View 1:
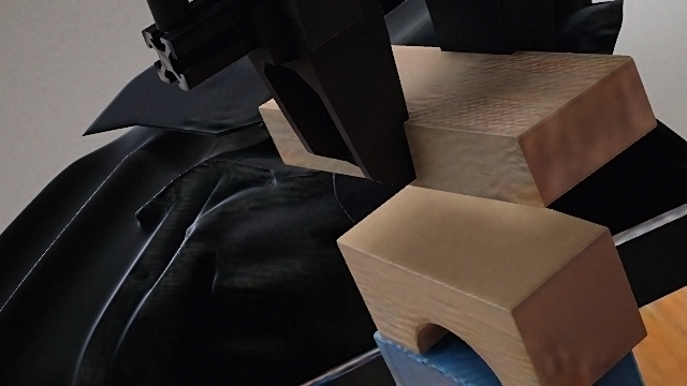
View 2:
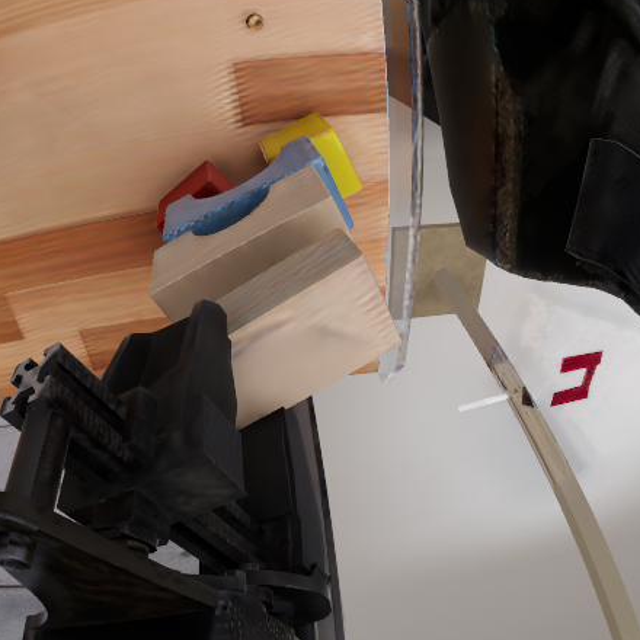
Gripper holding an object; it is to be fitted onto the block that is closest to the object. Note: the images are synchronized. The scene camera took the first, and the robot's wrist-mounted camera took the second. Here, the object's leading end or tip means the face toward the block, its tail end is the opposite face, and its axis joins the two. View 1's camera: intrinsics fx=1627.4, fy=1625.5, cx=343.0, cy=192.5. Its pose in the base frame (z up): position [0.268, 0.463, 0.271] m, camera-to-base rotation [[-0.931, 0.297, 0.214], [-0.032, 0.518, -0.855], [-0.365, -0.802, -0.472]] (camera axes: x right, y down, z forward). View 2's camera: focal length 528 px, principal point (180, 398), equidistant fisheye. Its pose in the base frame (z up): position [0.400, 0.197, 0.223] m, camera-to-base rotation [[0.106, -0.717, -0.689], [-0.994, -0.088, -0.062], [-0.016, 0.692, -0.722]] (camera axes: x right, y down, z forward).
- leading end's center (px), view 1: (453, 147)
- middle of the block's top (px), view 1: (464, 233)
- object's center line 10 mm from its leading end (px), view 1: (434, 103)
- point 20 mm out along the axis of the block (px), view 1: (433, 158)
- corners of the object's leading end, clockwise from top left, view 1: (284, 164), (383, 100), (660, 127), (545, 209)
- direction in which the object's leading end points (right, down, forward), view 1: [0.39, 0.86, 0.34]
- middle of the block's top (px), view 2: (261, 284)
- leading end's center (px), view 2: (208, 361)
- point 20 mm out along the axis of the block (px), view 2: (269, 323)
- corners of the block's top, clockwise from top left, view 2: (146, 295), (332, 194), (372, 275), (200, 360)
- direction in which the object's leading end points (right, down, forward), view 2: [-0.13, -0.67, 0.73]
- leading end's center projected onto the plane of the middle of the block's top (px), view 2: (205, 298)
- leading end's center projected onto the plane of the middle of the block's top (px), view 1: (500, 263)

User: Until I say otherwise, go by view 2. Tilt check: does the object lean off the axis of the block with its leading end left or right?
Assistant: left

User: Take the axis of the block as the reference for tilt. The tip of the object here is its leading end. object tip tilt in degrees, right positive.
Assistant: -8.2

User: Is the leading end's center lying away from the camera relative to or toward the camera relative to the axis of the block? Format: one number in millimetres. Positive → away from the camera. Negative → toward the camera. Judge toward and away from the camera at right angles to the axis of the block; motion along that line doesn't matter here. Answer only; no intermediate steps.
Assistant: 2.9

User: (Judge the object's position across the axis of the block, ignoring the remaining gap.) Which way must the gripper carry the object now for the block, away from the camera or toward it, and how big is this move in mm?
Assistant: Toward the camera, 2.9 mm.
